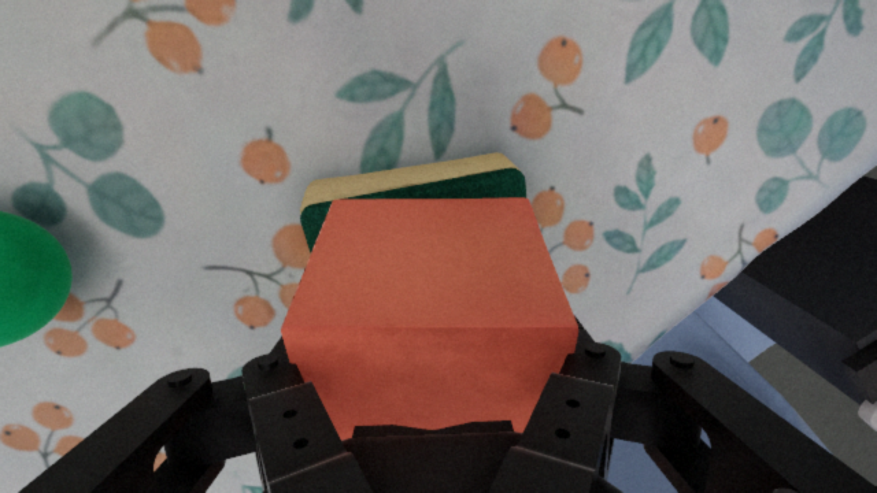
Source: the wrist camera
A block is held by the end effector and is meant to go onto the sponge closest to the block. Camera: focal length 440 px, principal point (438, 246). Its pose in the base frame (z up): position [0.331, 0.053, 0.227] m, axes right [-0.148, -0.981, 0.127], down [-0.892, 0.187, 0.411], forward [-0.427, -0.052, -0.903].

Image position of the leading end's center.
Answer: (432, 273)
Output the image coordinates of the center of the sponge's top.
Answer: (424, 254)
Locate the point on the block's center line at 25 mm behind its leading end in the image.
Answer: (433, 315)
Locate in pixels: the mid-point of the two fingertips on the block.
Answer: (432, 325)
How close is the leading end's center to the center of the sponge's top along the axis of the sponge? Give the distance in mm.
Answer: 36 mm
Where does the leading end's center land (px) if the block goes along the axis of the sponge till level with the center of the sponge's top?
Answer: (424, 238)
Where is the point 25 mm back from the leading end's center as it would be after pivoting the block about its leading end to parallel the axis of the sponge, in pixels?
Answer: (440, 306)
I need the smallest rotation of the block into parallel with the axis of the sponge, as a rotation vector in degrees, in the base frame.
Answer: [7, 7, 0]
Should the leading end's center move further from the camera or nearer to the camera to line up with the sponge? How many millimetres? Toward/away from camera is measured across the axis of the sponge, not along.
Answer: Further, 8 mm
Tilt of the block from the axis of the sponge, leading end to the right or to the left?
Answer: Right
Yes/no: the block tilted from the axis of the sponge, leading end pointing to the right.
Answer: Yes
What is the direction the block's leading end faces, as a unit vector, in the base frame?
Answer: [0.13, -0.12, -0.98]
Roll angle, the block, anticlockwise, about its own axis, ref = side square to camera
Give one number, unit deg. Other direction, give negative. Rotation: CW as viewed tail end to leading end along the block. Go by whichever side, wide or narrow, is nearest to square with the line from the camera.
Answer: -1
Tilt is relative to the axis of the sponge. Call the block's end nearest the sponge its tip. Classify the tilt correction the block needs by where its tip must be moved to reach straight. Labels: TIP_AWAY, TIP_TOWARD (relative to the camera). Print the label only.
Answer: TIP_AWAY
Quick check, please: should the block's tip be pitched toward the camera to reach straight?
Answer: No
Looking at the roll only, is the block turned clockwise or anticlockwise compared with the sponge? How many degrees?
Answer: Clockwise, 8 degrees
